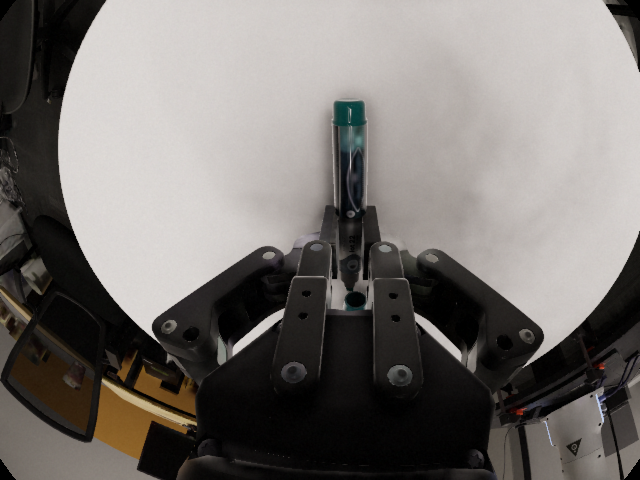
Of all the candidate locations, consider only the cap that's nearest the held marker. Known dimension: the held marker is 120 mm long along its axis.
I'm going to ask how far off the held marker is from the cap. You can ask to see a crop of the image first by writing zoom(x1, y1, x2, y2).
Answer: zoom(310, 240, 410, 340)
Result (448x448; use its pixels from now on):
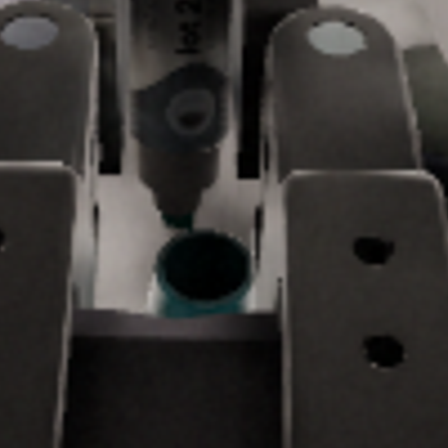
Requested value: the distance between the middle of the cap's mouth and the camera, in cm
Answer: 19.2 cm
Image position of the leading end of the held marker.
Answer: [182, 224]
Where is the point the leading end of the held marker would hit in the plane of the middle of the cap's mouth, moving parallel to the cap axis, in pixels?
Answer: [179, 275]
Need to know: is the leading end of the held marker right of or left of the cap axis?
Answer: Left
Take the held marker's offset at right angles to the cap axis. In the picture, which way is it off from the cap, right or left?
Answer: left
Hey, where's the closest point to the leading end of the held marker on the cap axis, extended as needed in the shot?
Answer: [208, 215]
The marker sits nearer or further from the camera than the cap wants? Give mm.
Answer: Nearer, 2.0 mm.
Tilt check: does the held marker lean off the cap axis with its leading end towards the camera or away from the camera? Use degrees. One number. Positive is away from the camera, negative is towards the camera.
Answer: 1
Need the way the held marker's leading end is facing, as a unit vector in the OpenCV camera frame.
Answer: [0.06, 0.77, 0.63]
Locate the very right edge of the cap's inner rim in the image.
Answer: [248, 268]
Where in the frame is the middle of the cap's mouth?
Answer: [205, 266]
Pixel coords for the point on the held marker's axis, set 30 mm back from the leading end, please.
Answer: [185, 78]
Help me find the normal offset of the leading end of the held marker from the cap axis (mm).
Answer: 4.5 mm
